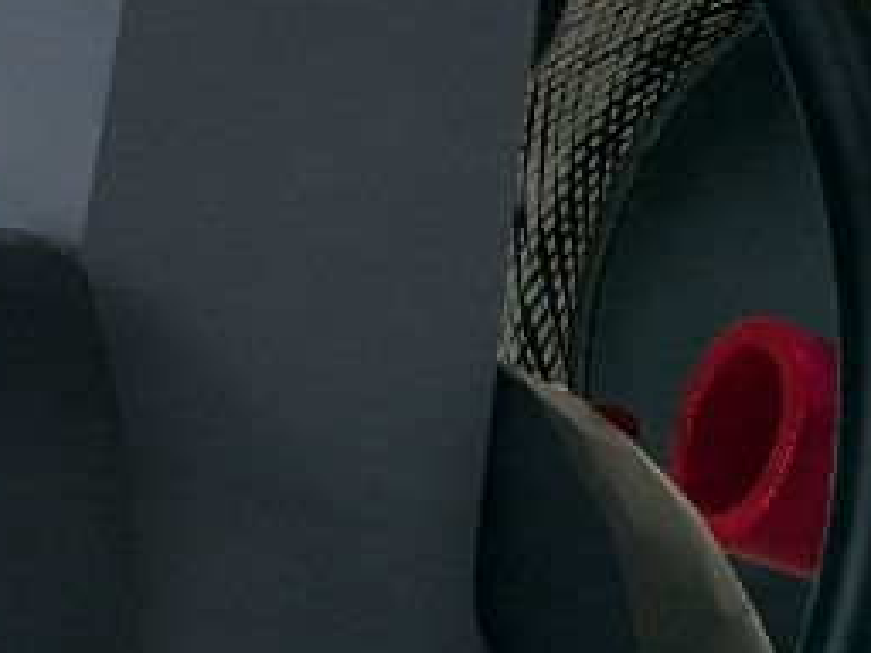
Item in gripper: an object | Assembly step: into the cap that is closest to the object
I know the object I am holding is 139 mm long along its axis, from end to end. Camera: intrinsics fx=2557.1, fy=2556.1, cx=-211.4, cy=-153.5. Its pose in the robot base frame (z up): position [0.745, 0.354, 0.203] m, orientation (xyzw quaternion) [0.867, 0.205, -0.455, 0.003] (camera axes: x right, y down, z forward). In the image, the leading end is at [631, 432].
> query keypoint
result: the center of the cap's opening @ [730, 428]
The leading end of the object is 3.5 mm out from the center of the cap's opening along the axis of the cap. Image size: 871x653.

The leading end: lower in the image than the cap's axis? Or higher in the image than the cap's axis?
Lower
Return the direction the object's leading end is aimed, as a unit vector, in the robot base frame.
[0.20, 0.05, -0.98]
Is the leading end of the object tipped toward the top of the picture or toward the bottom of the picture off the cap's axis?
Up
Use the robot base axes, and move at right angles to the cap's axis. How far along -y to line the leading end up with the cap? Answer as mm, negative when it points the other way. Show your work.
Move toward the bottom of the picture ≈ -2.7 mm, along [0.24, -0.96, 0.15]
Move to the far side ≈ -6.9 mm, along [-0.81, -0.29, -0.50]
y: -2.7 × -0.96 + -6.9 × -0.29 = 4.6 mm
Answer: -4.6
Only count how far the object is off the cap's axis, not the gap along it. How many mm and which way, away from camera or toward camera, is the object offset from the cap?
6.9 mm away from the camera.
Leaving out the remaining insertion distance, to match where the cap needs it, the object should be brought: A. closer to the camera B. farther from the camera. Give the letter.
A
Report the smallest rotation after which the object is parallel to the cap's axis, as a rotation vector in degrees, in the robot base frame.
[-3, -20, -2]
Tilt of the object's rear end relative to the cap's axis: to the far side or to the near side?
Near side
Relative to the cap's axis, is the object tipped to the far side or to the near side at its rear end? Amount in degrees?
18° to the near side
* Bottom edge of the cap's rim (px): [704, 512]
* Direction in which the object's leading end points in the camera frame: [0.89, 0.20, 0.40]
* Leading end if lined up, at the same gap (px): [686, 412]
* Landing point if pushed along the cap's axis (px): [674, 448]
